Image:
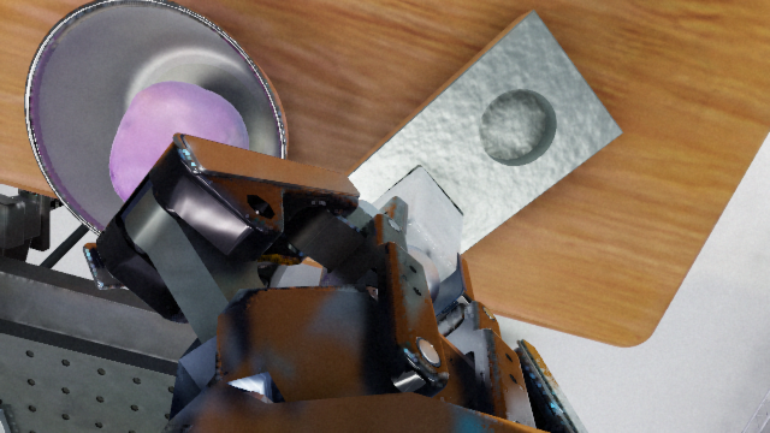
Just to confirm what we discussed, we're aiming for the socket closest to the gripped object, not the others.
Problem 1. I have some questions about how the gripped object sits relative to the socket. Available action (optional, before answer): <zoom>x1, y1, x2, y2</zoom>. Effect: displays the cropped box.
<zoom>320, 120, 520, 320</zoom>
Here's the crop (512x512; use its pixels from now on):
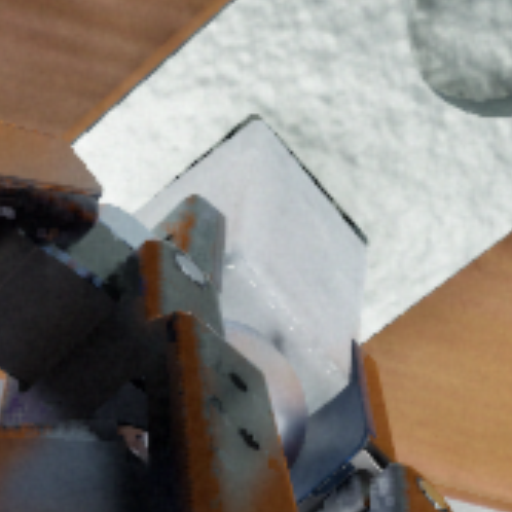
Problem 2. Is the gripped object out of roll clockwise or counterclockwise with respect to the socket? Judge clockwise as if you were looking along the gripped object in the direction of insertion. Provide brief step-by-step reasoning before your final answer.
Across its leading end, its midline runs from [188, 169] to [300, 302]
Matched to the socket, that would run from [185, 171] to [302, 300]
So it's rolled about 2° clockwise
=> Clockwise
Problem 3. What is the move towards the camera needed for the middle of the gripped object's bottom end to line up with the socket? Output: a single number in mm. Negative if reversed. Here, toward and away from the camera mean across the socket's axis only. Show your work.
Leading end at [245, 237], socket at [245, 235]
Gap along the axis ≈ 3.5 mm
Pushed straight in, it lands at [244, 231]
Its miss has a component of 3.7 px towards the camera
Scale that way ≈ 4.76 px/mm
Offset = 3.7 / 4.76 = 0.8 mm
=> -0.8
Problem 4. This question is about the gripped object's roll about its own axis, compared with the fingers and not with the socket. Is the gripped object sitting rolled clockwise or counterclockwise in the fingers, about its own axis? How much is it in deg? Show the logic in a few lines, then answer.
Across its leading end, its midline runs from [188, 169] to [300, 302]
Square in the fingers, that would run from [180, 175] to [307, 296]
So it's rolled about 7° clockwise
=> Clockwise, 7°
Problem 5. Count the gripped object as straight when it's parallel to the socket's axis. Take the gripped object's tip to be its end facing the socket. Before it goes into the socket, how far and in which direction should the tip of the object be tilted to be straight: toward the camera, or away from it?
2° away from the camera
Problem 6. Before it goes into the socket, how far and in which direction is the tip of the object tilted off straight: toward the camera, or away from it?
2° toward the camera
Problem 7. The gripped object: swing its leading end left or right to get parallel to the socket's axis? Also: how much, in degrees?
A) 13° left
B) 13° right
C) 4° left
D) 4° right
C
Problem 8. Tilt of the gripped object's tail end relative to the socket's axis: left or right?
Left
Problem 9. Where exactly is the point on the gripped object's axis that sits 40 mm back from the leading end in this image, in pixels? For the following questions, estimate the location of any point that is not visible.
[229, 326]
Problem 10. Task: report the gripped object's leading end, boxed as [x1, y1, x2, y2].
[120, 114, 372, 349]
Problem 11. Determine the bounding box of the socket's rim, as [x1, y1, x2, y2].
[117, 109, 373, 351]
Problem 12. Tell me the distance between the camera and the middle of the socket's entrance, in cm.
21.5 cm
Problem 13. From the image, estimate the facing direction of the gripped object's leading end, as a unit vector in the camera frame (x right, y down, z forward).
[0.13, -0.37, 0.92]
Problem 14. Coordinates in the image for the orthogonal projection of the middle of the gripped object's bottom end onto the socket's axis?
[245, 240]
